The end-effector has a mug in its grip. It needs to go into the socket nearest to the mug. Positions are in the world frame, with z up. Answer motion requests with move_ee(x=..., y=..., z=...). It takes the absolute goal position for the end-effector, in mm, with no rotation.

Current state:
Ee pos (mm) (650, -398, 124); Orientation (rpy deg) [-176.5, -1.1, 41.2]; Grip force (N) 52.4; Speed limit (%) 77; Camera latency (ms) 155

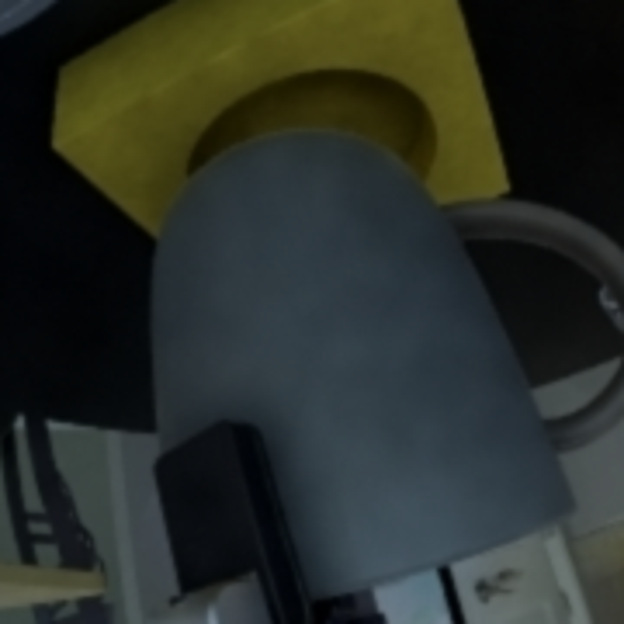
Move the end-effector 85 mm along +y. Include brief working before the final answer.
Now at (650, -398, 124)
Move by (0, 85, 0)
x: 650 + 0 = 650
y: -398 + 85 = -313
z: 124 + 0 = 124
=> move_ee(x=650, y=-313, z=124)
